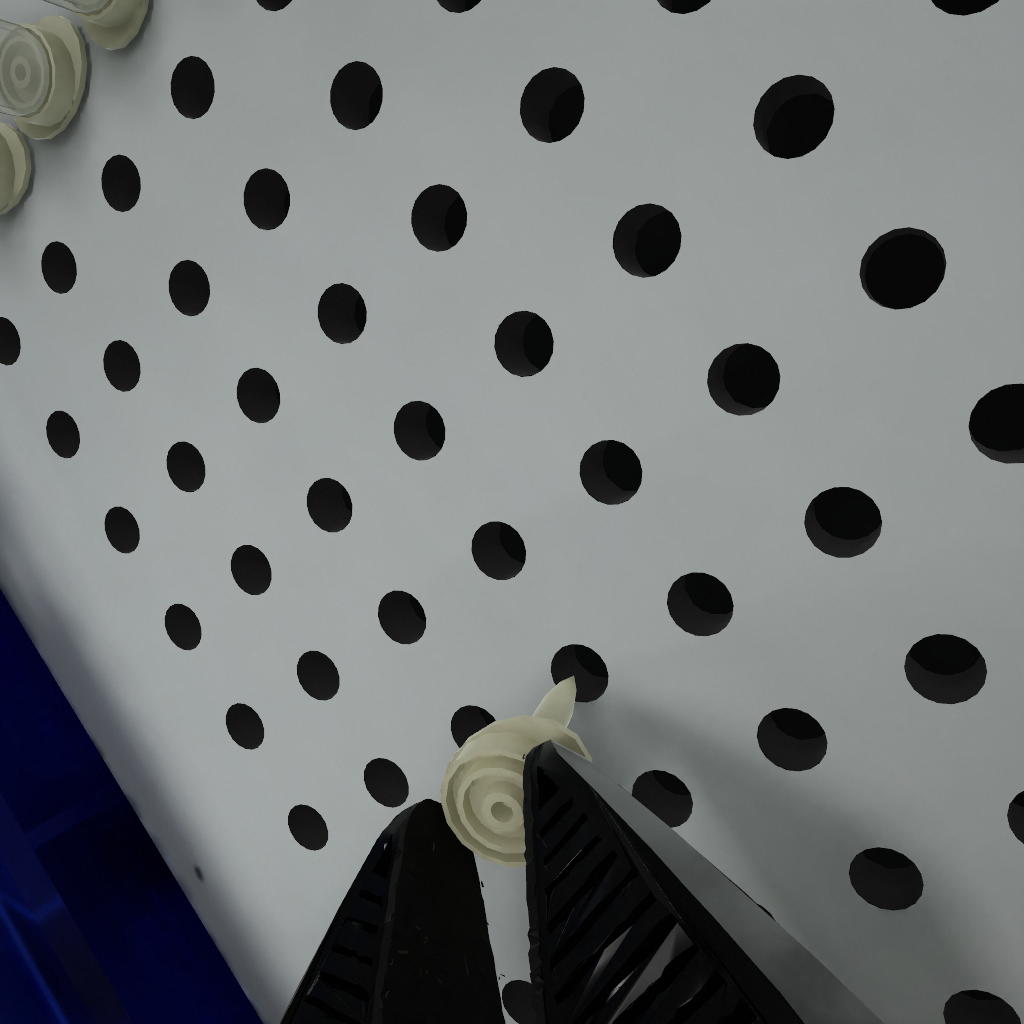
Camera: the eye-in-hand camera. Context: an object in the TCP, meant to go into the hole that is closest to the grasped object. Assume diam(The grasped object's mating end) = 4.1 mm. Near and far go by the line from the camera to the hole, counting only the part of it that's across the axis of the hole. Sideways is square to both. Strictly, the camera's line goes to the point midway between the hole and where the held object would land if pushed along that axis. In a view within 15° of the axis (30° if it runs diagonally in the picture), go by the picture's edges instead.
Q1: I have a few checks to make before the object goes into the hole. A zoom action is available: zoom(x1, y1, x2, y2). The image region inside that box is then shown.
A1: zoom(470, 600, 640, 770)
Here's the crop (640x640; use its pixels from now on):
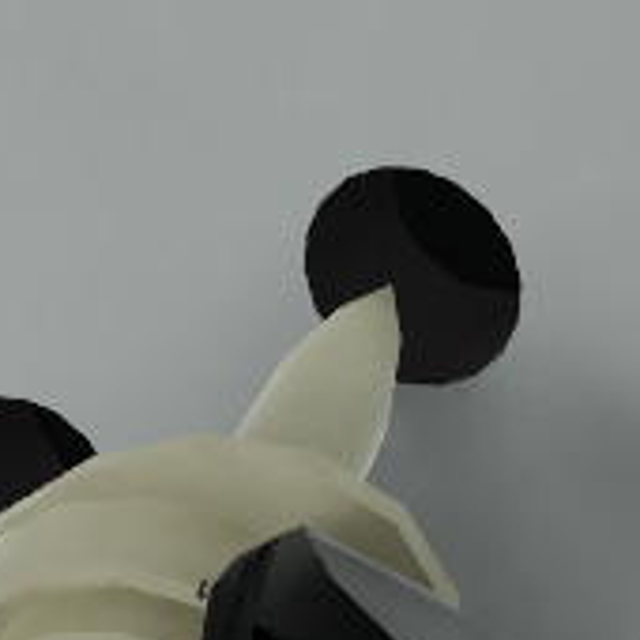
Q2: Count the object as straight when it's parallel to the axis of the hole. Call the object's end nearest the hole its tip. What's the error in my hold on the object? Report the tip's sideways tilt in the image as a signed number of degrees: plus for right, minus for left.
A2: -8°
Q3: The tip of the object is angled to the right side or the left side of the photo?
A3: It is angled to the left side.
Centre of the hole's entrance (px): (411, 276)
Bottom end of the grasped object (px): (391, 284)
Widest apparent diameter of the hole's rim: 236 px
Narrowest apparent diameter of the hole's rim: 198 px
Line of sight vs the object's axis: 30 deg
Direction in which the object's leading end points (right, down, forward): [0.30, -0.27, 0.92]
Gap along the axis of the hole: 1.4 mm
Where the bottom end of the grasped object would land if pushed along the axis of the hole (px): (403, 272)
